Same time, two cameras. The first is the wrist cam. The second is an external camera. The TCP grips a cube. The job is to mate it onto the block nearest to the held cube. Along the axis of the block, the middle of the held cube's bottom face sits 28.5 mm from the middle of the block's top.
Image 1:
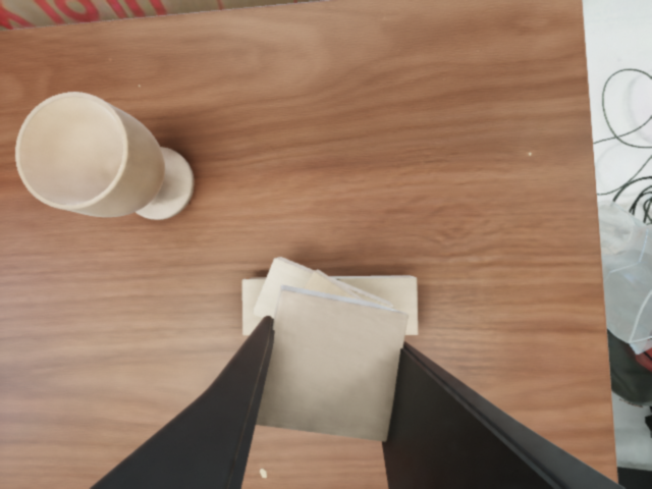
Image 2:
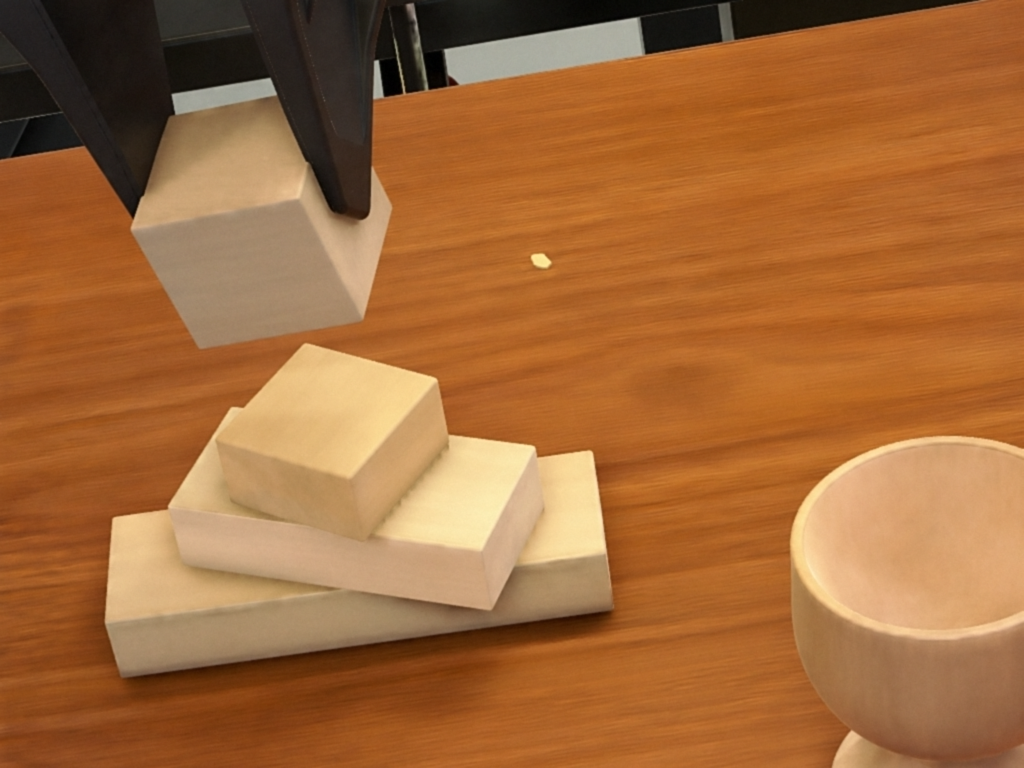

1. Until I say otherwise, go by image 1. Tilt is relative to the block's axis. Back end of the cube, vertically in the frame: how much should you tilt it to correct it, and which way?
3°, down

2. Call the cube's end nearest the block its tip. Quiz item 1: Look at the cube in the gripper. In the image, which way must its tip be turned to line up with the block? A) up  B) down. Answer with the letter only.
A

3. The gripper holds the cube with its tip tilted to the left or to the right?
The tip is tilted to the left.

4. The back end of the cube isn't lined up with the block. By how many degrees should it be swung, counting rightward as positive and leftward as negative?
-12°

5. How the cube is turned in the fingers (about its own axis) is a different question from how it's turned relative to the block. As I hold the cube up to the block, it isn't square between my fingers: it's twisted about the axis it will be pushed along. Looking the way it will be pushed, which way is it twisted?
Clockwise

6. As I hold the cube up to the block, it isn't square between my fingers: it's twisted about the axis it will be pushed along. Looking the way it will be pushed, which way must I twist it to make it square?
Counterclockwise

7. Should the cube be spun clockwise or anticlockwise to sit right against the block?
clockwise

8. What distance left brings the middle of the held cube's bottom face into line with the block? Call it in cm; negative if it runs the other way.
0.00

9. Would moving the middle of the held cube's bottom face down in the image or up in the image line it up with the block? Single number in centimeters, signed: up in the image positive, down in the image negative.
-0.06

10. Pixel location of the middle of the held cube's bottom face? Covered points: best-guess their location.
(318, 338)

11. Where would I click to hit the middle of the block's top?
(324, 319)

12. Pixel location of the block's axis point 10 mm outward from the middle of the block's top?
(322, 325)

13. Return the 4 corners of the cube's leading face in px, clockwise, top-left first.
(280, 283), (372, 302), (355, 392), (259, 377)

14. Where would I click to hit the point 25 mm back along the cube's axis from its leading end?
(332, 363)

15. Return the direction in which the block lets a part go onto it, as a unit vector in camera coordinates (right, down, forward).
[0.06, 0.03, 1.00]

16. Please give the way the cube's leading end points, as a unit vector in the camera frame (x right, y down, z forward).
[-0.16, 0.08, 0.98]

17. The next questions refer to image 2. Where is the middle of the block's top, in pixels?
(326, 407)

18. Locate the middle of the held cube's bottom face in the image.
(297, 278)

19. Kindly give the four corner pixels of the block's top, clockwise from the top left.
(304, 340), (439, 376), (349, 478), (211, 438)

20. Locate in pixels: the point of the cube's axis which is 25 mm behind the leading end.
(238, 168)

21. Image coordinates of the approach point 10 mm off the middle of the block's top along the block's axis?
(316, 362)

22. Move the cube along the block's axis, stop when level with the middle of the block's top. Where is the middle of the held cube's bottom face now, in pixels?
(326, 409)

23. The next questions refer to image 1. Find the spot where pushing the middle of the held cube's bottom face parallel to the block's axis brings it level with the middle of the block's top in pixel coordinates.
(324, 318)
